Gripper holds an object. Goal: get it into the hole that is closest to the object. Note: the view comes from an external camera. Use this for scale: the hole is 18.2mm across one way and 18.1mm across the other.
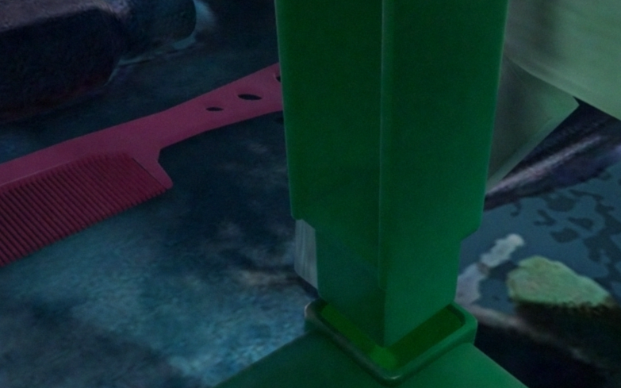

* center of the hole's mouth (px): [392, 313]
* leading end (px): [386, 298]
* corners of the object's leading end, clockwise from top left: [314, 295], [389, 247], [458, 301], [383, 355]
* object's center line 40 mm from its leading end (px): [391, 93]
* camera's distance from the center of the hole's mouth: 14.5 cm
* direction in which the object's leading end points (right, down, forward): [-0.03, 0.71, 0.70]
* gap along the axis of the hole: 1 mm
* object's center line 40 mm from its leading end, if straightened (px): [414, 83]
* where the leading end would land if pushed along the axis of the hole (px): [385, 304]
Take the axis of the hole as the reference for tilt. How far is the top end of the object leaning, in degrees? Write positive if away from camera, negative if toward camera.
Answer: -5°
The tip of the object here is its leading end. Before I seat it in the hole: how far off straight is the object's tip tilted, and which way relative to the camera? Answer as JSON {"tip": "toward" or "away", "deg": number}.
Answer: {"tip": "away", "deg": 5}
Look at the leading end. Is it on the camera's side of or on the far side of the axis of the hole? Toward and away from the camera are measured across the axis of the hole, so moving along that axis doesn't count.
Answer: far side
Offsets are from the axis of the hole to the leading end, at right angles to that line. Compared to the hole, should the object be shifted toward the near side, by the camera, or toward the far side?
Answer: Toward the near side, 2 mm.
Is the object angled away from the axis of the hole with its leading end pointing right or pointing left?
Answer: right
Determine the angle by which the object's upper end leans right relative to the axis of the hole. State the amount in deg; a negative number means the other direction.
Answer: -4
